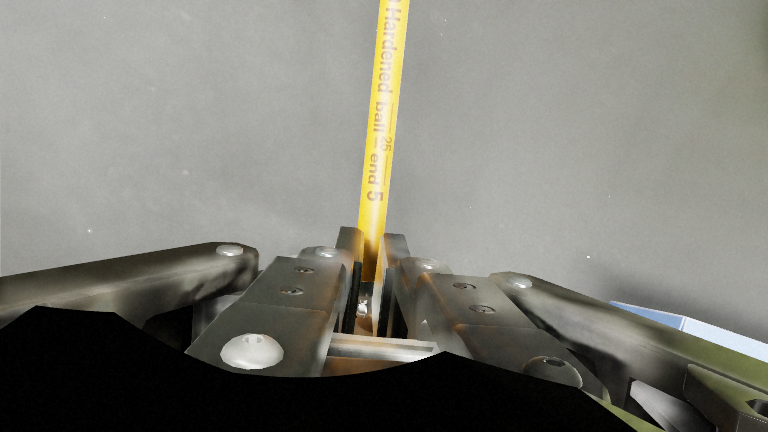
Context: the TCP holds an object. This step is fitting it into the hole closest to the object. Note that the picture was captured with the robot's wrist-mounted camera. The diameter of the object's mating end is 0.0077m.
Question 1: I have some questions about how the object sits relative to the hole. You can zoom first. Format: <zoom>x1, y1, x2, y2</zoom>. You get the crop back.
<zoom>290, 240, 410, 360</zoom>
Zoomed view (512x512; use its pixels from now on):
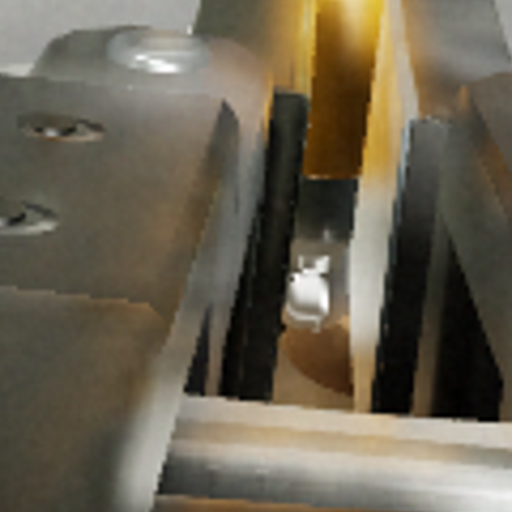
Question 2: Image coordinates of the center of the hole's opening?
[349, 354]
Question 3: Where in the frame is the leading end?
[308, 321]
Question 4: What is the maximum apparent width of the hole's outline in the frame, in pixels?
139 px
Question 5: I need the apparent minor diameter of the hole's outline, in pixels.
77 px
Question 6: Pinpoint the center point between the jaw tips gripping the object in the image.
[330, 97]
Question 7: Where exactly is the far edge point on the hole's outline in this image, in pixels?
[359, 318]
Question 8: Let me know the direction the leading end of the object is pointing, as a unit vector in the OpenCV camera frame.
[-0.10, 0.98, 0.16]
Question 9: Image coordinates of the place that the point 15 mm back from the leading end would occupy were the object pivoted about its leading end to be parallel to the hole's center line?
[364, 134]
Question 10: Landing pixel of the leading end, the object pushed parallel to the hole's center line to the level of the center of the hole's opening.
[302, 339]
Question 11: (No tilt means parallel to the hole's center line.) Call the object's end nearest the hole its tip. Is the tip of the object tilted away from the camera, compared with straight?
No
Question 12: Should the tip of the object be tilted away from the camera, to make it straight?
Yes
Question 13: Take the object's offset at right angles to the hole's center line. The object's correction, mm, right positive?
3.4 mm
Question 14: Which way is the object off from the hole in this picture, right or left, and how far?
Left, 3.4 mm
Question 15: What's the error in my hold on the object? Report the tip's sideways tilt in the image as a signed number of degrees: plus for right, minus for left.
11°
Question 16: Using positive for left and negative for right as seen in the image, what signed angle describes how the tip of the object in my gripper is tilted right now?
-11°
